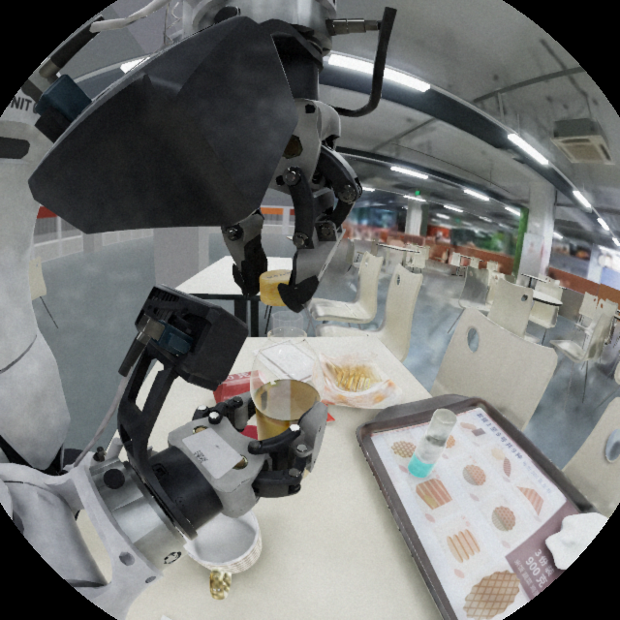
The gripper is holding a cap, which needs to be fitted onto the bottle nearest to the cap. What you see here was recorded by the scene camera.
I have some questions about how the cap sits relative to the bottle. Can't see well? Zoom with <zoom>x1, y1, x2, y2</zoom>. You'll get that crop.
<zoom>240, 250, 340, 350</zoom>
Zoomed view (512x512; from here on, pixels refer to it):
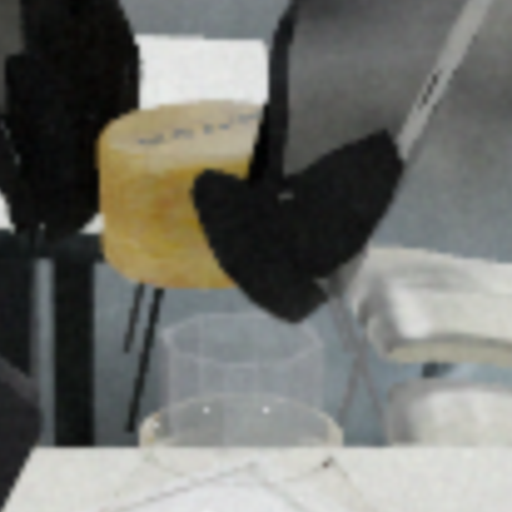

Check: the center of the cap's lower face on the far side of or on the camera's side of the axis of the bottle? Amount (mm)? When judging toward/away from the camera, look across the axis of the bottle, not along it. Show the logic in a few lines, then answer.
Bottom at (209, 246), bottle at (241, 337)
Gap along the axis ≈ 14.4 mm
Pushed straight on, it lands at (207, 344)
Its miss has a component of 7.5 px towards the camera
Scale that way ≈ 2.5 px/mm
Offset = 7.5 / 2.5 = 3.0 mm
Answer: 3.0 mm to the camera's side

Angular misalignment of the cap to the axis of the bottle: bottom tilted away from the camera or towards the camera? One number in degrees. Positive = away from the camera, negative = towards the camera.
6

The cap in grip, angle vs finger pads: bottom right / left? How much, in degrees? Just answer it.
1 degree right

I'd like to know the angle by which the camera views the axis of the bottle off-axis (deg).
69

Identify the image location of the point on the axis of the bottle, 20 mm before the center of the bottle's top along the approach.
(244, 202)

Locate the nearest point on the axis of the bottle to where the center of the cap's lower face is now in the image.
(243, 240)
